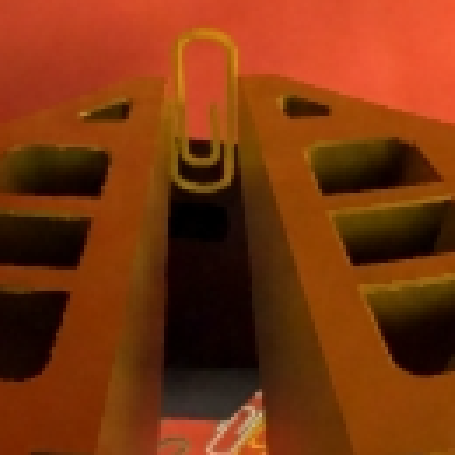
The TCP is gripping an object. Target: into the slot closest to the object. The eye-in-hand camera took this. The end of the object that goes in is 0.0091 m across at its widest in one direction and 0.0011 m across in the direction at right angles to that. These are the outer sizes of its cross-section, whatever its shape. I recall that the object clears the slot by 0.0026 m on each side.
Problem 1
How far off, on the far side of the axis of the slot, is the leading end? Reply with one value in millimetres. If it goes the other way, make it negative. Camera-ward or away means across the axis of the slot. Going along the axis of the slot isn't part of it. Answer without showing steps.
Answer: 5.0
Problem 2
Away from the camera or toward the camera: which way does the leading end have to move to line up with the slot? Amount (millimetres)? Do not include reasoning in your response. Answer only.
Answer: Toward, 5.0 mm
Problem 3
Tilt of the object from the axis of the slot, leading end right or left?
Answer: Right
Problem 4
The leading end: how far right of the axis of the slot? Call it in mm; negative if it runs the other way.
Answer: 1.3
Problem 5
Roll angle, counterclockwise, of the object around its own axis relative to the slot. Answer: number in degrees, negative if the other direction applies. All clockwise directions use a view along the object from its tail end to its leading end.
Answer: -4
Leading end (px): (202, 190)
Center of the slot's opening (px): (181, 219)
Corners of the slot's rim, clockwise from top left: (134, 196), (229, 206), (230, 242), (131, 232)
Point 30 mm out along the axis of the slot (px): (225, 95)
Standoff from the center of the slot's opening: 1.9 mm
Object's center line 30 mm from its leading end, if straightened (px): (249, 59)
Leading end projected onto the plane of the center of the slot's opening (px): (199, 196)
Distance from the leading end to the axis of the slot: 5.2 mm
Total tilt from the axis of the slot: 12 degrees
